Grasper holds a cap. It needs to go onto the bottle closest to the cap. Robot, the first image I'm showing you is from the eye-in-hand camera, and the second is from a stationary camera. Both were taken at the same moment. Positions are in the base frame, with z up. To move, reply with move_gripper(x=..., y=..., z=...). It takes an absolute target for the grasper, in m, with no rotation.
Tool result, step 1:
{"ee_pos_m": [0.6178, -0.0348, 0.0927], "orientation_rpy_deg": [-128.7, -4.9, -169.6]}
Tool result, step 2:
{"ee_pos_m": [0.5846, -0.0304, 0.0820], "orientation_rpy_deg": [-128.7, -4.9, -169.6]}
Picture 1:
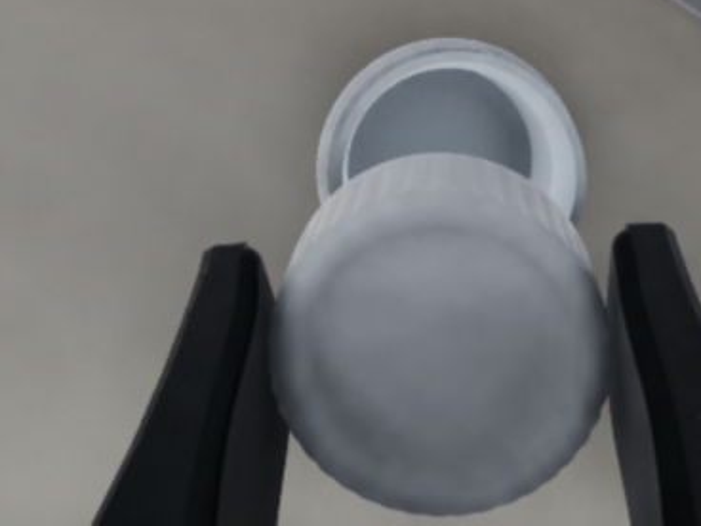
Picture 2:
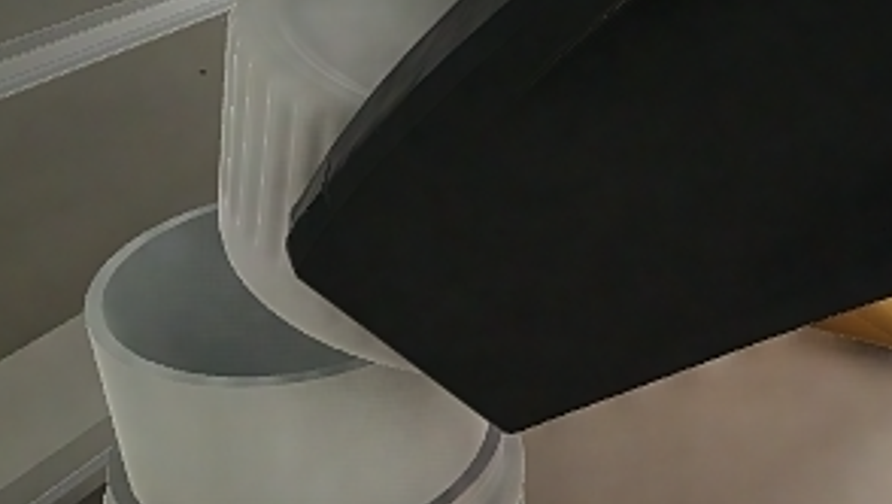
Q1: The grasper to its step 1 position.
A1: move_gripper(x=0.6178, y=-0.0348, z=0.0927)

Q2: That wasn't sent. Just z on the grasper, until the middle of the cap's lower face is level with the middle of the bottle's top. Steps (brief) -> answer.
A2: Now at [0.5846, -0.0304, 0.0820]
Move by [0.0000, 0.0000, -0.0045]
x: 0.5846 + 0.0000 = 0.5846
y: -0.0304 + 0.0000 = -0.0304
z: 0.0820 - 0.0045 = 0.0775
Final answer: move_gripper(x=0.5846, y=-0.0304, z=0.0775)

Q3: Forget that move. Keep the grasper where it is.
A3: move_gripper(x=0.5846, y=-0.0304, z=0.0820)
